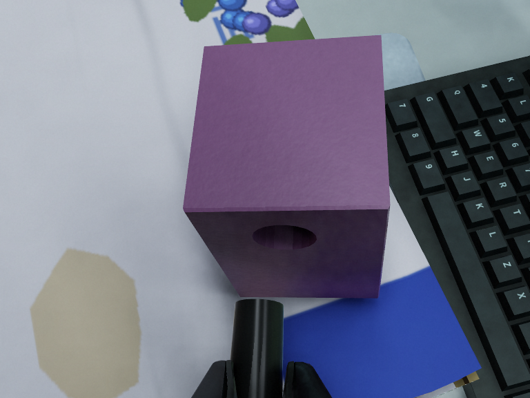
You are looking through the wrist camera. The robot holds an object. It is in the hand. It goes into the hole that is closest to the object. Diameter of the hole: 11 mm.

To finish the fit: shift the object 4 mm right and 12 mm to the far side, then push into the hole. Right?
No. That move goes the wrong way. Move the object 4 mm right and 12 mm to the near side. Then push it straight in.
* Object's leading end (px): [259, 304]
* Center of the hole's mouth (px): [284, 237]
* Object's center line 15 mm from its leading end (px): [254, 390]
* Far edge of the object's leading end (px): [259, 310]
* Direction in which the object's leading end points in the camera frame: [0.05, -0.91, 0.41]
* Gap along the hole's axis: 9 mm
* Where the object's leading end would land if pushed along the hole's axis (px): [261, 259]
